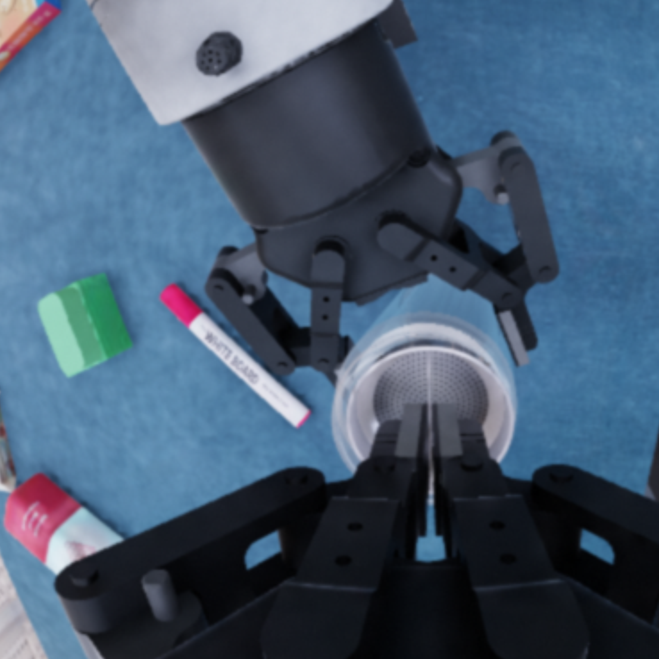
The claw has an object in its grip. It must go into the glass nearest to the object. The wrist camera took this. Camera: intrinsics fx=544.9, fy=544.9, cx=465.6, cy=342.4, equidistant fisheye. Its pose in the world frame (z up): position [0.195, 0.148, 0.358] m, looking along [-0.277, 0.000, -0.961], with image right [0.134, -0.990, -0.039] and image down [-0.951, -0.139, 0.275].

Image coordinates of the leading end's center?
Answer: (430, 404)

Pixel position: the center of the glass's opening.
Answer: (417, 431)

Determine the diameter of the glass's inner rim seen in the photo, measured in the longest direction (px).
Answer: 161 px

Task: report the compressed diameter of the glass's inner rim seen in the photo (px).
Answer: 142 px

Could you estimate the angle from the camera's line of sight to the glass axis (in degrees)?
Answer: 26°

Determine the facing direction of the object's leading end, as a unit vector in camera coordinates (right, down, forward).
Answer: [-0.04, -0.34, 0.94]

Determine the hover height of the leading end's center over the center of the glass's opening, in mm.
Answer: 6 mm

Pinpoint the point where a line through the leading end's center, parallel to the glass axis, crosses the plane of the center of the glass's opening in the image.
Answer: (432, 397)

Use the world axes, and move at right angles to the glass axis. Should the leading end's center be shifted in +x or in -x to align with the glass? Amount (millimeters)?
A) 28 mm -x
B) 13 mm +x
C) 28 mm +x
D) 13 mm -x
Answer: D

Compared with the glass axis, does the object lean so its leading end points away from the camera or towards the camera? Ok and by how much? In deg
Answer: towards, 3°

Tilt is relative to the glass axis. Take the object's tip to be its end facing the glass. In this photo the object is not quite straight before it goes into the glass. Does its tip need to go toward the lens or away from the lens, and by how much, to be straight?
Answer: Away from the lens, 3°

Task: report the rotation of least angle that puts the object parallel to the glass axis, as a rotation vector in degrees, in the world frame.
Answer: [-5, 3, 0]

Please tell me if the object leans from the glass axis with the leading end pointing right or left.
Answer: left

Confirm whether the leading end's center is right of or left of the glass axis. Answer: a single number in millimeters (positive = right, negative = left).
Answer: 2

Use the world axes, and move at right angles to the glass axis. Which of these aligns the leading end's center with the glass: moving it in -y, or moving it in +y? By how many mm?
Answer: +y, 4 mm

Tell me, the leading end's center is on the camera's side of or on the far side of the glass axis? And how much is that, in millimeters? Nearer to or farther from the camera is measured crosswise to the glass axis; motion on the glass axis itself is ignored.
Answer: camera's side, 13 mm

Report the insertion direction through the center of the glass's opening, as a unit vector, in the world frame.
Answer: [0.00, 0.00, -1.00]

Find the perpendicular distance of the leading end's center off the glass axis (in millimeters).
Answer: 14 mm
